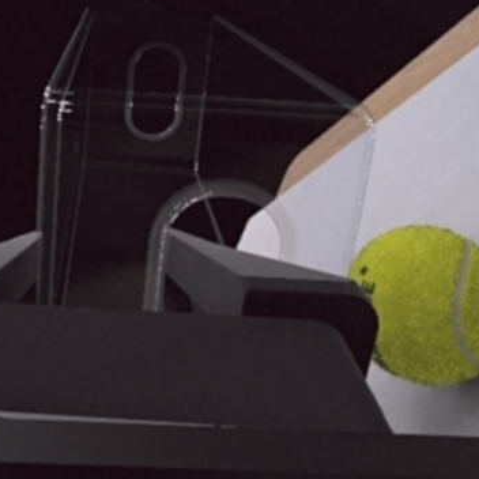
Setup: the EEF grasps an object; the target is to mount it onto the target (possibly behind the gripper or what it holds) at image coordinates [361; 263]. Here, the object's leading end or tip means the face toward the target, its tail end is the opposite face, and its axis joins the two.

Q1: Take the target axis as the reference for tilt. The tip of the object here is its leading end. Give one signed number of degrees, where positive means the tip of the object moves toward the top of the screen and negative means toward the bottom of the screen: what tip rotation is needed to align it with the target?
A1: -28

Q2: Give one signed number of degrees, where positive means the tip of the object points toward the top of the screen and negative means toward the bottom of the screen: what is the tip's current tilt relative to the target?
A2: 28

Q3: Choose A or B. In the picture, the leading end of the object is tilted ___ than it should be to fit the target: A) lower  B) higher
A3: B

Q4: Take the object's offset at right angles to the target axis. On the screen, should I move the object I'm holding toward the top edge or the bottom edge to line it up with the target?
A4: bottom
